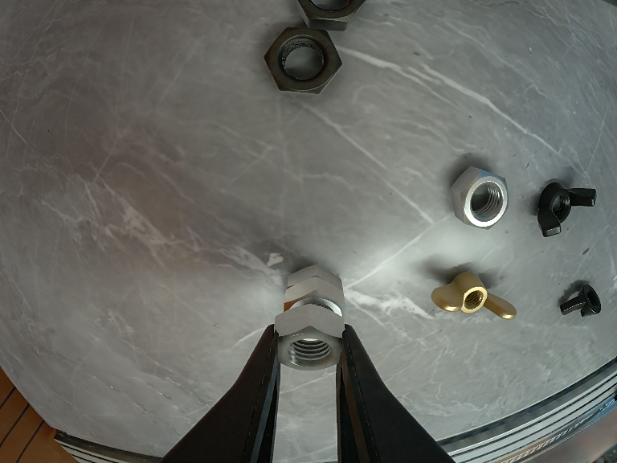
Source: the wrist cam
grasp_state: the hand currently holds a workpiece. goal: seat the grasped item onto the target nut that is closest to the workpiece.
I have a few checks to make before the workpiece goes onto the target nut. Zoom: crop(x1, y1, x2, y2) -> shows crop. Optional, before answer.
crop(260, 240, 400, 380)
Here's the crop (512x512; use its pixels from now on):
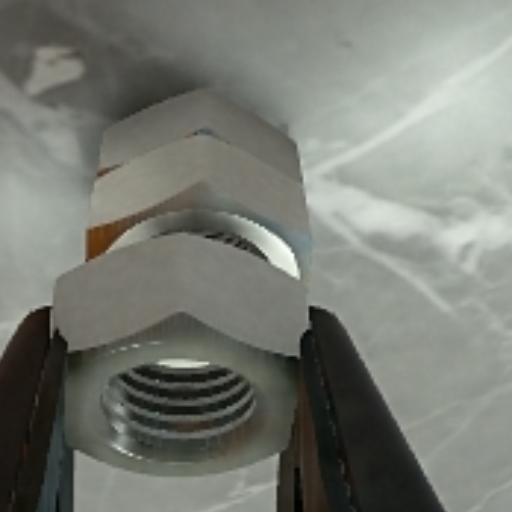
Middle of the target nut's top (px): (196, 295)
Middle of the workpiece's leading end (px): (179, 316)
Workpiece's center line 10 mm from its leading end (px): (178, 398)
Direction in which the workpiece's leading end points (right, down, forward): [0.01, -0.53, 0.85]
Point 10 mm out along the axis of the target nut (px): (196, 358)
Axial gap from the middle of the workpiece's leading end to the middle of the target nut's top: 6.6 mm
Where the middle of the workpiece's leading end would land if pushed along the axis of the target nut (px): (180, 276)
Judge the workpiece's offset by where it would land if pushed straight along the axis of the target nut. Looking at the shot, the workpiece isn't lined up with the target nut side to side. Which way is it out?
Left
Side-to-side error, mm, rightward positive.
-1.7 mm
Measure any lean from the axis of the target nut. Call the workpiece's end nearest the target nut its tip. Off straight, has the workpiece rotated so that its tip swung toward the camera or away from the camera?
Toward the camera
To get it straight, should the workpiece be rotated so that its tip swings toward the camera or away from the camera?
Away from the camera
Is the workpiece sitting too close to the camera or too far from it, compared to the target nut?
Too close
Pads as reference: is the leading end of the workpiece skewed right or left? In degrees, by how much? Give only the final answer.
0°
